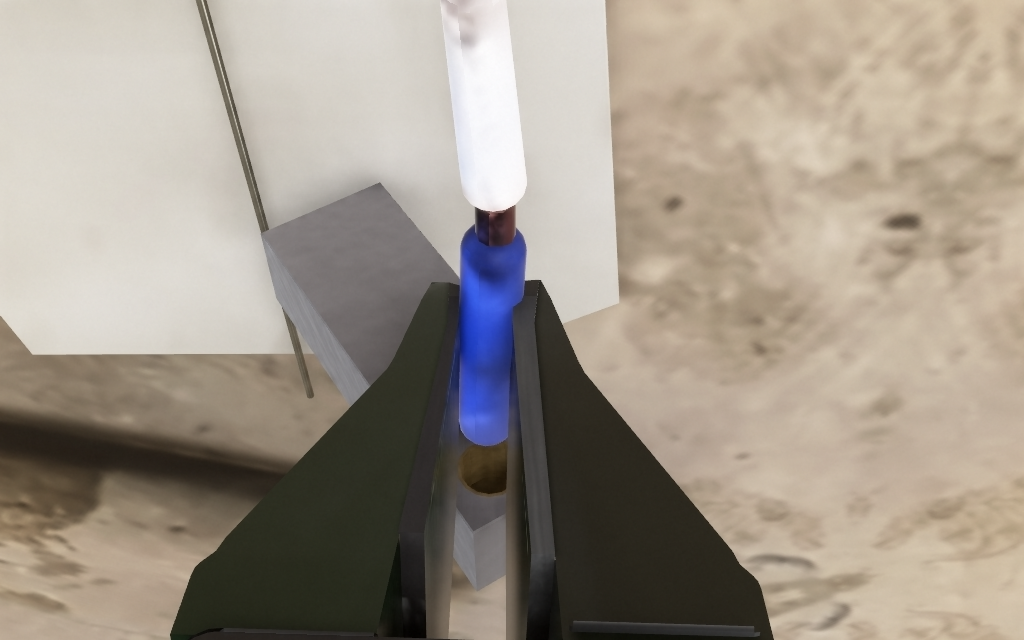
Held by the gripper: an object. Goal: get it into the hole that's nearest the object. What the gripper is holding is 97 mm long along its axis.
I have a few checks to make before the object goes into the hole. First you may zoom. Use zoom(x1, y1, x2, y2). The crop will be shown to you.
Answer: zoom(360, 260, 660, 560)
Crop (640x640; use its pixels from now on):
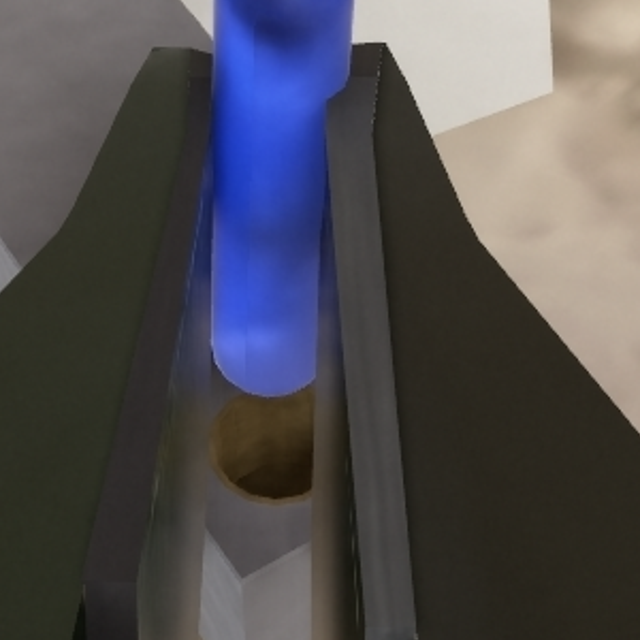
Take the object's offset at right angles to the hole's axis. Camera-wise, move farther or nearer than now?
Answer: Nearer
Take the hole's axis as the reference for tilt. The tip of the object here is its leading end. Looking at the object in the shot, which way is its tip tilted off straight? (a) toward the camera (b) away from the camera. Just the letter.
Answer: b
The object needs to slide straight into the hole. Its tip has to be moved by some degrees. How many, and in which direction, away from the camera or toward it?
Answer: 2 degrees, toward the camera.
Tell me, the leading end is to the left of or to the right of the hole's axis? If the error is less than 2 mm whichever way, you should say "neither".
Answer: neither
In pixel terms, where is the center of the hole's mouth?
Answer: (279, 442)
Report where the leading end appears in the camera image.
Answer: (271, 360)
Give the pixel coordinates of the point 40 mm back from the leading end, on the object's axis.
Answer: (261, 56)
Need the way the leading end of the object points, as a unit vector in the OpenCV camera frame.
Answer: [0.00, 0.62, 0.79]
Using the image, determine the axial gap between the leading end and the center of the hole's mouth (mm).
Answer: 5.6 mm
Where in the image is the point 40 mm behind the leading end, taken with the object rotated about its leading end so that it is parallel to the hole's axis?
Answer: (257, 41)
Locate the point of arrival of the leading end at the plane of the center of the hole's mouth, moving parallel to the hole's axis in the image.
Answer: (272, 398)
